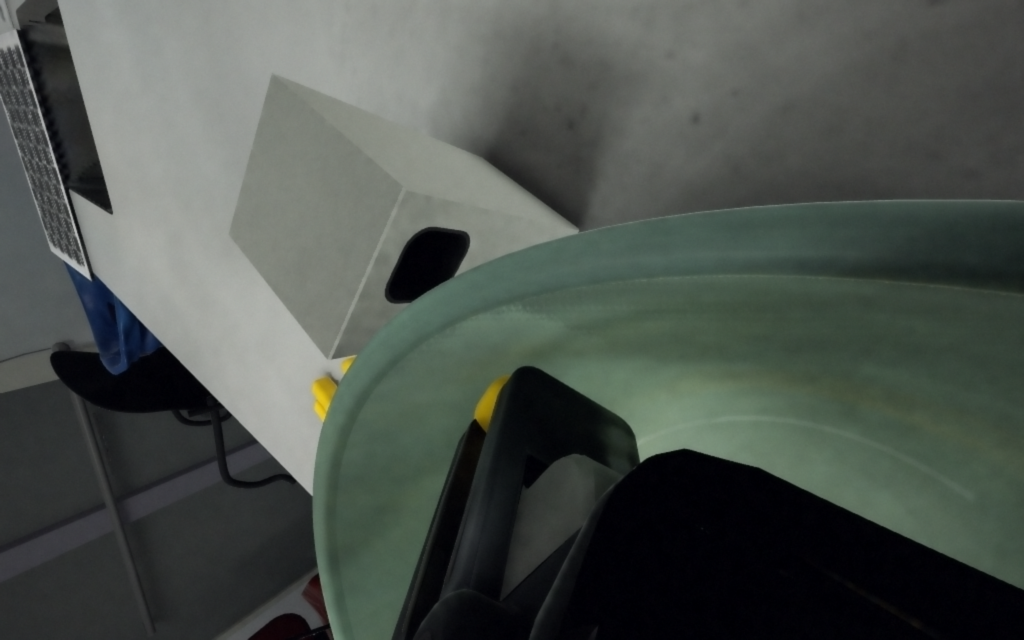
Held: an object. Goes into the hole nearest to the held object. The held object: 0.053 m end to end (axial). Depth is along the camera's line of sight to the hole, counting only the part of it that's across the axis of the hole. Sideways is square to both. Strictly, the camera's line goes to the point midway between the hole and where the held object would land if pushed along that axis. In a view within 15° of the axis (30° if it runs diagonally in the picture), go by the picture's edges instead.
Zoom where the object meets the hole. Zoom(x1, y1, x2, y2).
zoom(260, 160, 580, 480)
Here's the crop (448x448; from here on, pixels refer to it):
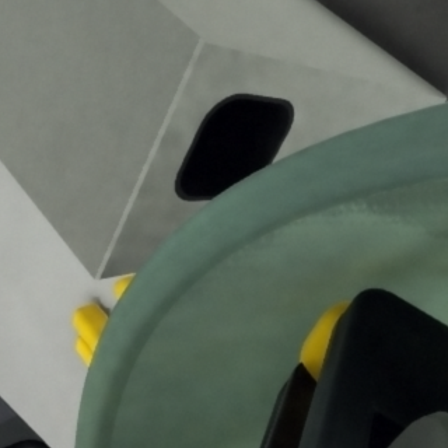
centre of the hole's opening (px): [237, 150]
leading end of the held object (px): [333, 320]
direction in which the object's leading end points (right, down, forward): [-0.60, -0.63, 0.49]
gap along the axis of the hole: 29.8 mm
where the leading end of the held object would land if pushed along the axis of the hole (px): [196, 180]
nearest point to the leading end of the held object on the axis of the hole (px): [376, 282]
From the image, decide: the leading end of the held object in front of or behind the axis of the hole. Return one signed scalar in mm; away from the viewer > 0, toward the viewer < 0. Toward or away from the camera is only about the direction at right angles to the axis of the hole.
-1.9
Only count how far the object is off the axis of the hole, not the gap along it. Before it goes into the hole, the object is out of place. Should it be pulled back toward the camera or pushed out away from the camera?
Pushed out
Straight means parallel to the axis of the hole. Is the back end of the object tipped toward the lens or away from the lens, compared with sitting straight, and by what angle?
Toward the lens, 7°
